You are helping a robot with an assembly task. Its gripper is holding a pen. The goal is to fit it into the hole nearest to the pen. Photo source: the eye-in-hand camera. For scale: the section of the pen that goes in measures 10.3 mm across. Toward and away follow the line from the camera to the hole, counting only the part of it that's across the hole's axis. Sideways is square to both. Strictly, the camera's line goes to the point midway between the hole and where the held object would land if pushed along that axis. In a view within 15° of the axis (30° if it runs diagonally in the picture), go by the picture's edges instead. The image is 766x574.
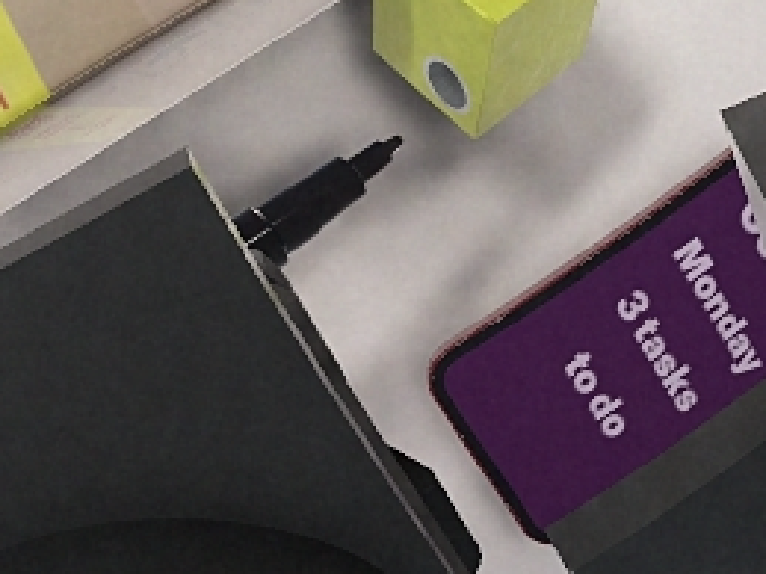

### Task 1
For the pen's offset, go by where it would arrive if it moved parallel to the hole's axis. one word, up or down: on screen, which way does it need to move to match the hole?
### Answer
up
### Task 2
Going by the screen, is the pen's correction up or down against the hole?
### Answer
The correction is up on the screen.
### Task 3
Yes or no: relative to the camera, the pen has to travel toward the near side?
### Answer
No
